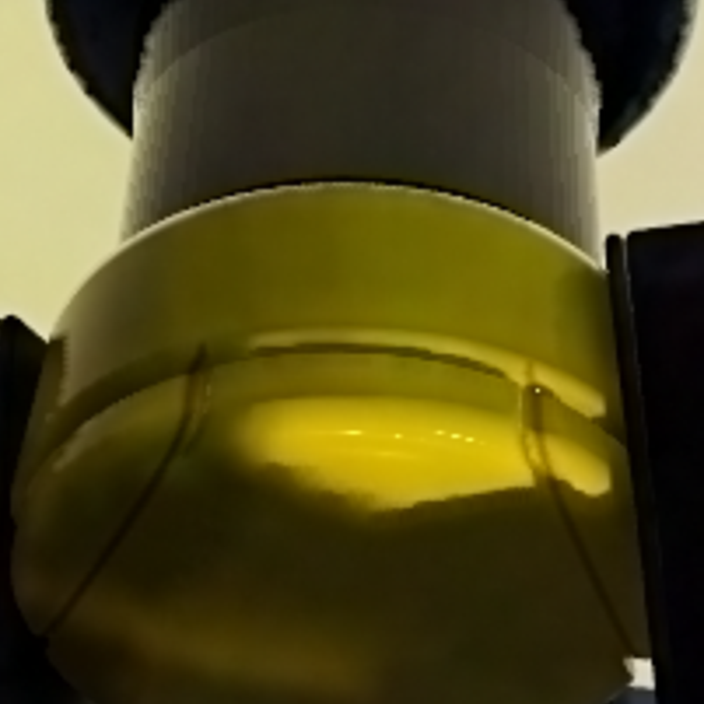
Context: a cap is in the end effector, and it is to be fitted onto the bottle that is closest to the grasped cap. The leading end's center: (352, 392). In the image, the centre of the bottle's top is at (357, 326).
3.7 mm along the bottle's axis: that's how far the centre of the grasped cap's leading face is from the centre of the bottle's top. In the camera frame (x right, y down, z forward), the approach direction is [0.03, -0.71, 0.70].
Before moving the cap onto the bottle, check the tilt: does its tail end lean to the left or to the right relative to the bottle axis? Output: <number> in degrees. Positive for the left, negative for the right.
-1

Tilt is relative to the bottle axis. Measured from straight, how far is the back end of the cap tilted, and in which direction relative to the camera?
7°, toward the camera

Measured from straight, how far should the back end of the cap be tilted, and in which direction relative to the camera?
7°, away from the camera

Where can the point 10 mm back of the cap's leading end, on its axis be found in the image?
(347, 527)

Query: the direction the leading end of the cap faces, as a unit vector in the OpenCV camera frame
[0.01, -0.62, 0.78]

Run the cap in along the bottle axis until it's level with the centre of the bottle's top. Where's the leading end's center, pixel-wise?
(355, 343)

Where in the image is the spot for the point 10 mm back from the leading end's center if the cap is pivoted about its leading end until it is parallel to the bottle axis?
(344, 538)

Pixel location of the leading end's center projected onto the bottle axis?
(354, 376)
